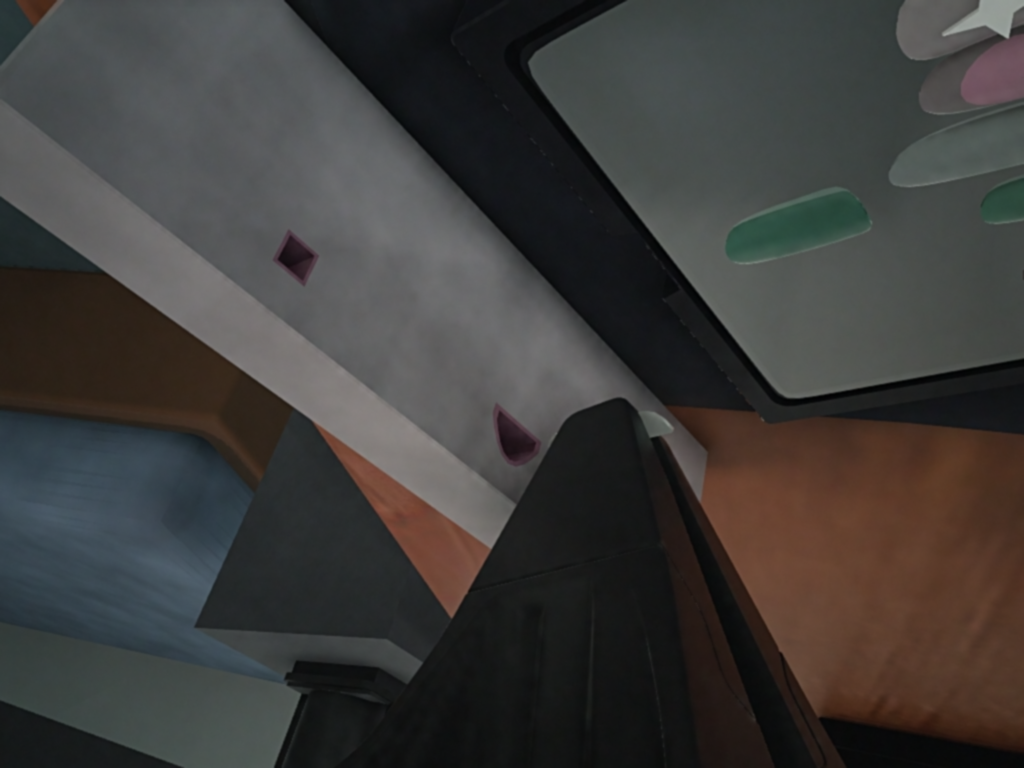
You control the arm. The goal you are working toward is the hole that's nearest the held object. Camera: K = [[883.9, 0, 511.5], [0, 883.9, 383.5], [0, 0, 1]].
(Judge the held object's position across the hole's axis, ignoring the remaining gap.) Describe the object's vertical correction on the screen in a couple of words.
Move it up
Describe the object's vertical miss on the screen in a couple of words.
Too far down
